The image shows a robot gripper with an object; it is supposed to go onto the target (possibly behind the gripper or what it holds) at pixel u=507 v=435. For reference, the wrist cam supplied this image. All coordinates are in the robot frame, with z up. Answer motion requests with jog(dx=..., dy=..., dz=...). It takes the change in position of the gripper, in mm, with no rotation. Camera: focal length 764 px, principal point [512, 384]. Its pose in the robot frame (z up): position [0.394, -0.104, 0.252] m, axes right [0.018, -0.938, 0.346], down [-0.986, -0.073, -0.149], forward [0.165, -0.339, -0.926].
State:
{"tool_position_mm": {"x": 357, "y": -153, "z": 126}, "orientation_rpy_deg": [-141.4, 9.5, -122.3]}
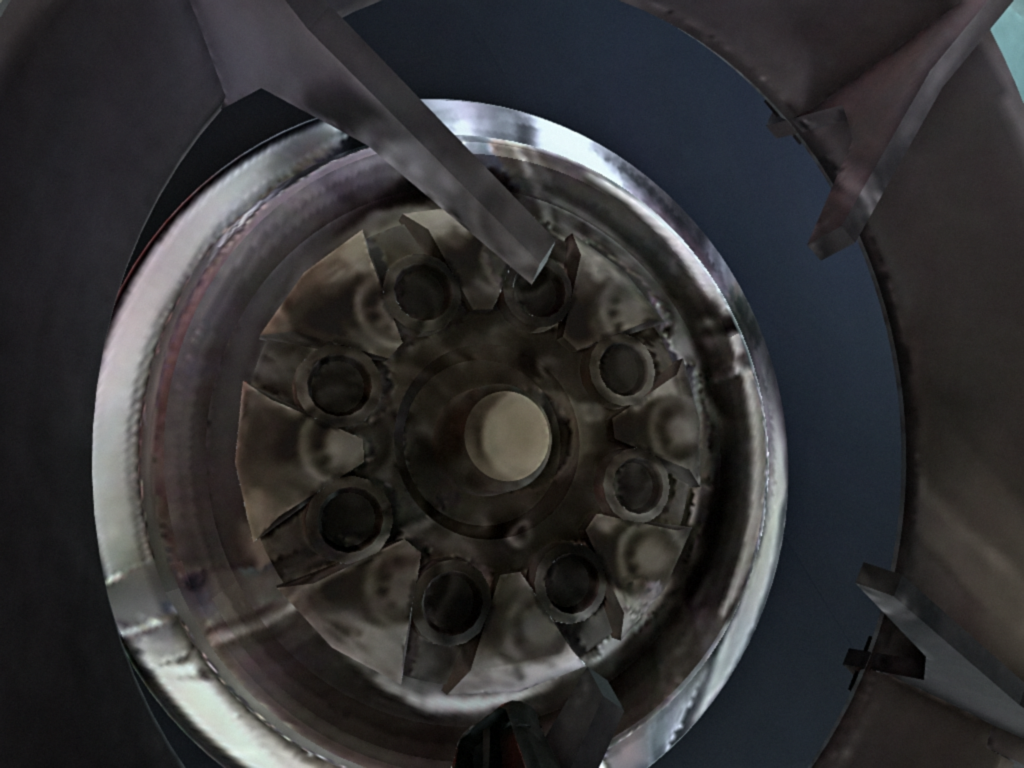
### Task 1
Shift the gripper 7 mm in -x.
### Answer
jog(dx=-7, dy=0, dz=0)
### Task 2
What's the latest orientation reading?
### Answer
[-141.4, 9.5, -122.3]
